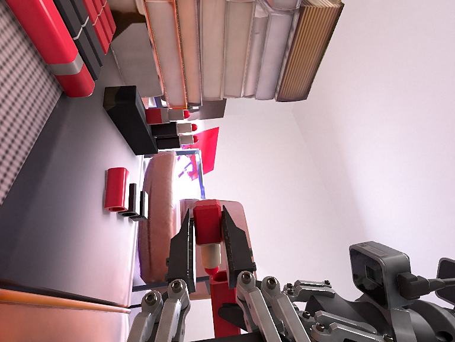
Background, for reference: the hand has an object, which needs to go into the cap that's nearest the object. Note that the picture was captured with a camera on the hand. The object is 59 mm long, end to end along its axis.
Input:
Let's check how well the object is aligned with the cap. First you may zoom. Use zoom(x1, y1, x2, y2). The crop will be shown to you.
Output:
zoom(160, 220, 260, 320)
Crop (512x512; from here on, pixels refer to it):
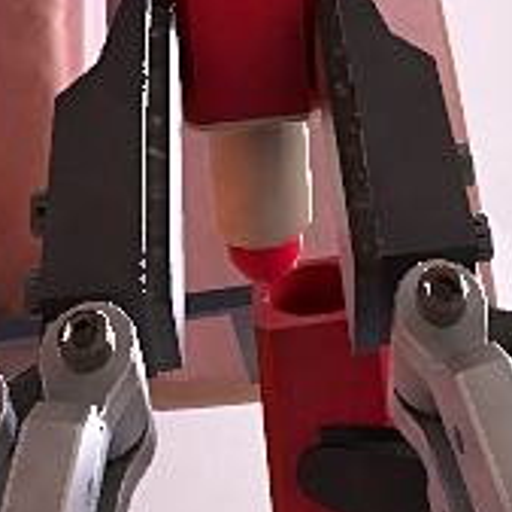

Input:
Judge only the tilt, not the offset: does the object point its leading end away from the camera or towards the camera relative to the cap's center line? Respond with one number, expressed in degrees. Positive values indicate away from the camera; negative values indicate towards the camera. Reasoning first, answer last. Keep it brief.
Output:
Leading end at (267, 273)
30 mm back along its center line: (252, 93)
If it were straight, that would be at (249, 84)
The difference has a component of 7.6 px towards the camera
At about 2.0 px/mm, that's 7.6 / 2.0 = 3.8 mm
Its tail end leans asin(3.8 / 30) = 7° that way, so its leading end points away from the camera
Final answer: 7

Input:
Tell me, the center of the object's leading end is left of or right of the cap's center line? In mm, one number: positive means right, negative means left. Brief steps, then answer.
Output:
Leading end at (267, 273), cap at (317, 288)
Gap along the axis ≈ 3.3 mm
Pushed straight in, it lands at (269, 294)
Its miss has a component of 48.7 px left
Scale that way ≈ 6.37 px/mm
Offset = 48.7 / 6.37 = 7.6 mm
Final answer: -7.6

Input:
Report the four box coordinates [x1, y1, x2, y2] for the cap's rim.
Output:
[265, 263, 369, 316]

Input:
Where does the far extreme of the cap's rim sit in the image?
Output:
(314, 264)

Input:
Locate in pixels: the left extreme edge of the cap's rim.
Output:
(264, 295)

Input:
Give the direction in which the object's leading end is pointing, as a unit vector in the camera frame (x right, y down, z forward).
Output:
[0.06, 0.99, 0.15]

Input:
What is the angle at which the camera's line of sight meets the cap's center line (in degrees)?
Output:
64°

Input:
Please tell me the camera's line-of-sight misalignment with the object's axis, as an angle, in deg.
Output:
57°
